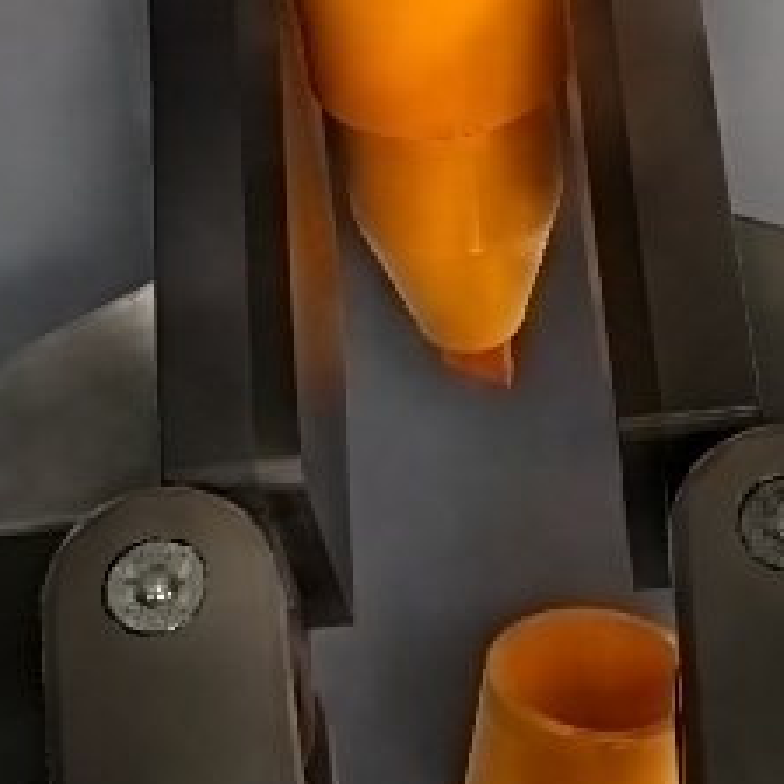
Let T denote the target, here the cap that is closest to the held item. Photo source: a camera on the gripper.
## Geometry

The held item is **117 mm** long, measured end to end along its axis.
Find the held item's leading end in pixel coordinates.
[487, 377]

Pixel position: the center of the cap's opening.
[597, 671]

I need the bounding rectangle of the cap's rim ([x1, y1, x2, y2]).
[503, 614, 692, 730]

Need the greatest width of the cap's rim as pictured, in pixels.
192

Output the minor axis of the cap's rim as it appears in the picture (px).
114

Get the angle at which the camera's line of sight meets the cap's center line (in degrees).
54

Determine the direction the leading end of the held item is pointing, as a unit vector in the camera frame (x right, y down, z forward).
[0.10, 0.75, 0.65]

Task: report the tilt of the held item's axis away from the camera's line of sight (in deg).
50

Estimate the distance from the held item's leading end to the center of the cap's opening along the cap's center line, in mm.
20

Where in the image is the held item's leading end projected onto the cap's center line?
[627, 438]

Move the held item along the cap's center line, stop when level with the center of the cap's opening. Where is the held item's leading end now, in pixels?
[465, 605]

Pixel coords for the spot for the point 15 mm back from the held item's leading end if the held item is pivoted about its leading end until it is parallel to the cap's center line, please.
[505, 183]

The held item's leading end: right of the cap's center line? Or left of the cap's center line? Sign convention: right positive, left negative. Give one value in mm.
-10

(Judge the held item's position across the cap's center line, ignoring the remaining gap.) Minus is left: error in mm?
-10 mm

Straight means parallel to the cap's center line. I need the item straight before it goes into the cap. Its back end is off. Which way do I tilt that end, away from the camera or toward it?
Away from the camera.

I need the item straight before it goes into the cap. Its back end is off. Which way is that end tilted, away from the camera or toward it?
Toward the camera.

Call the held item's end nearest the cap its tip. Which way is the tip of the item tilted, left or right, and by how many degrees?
Right, 9 degrees

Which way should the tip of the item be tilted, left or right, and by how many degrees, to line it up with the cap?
Left, 9 degrees

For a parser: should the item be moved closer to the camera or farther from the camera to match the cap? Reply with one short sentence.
It should be moved closer to the camera.

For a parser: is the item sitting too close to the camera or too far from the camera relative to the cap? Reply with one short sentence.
It is too far from the camera.

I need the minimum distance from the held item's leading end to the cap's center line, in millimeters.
12
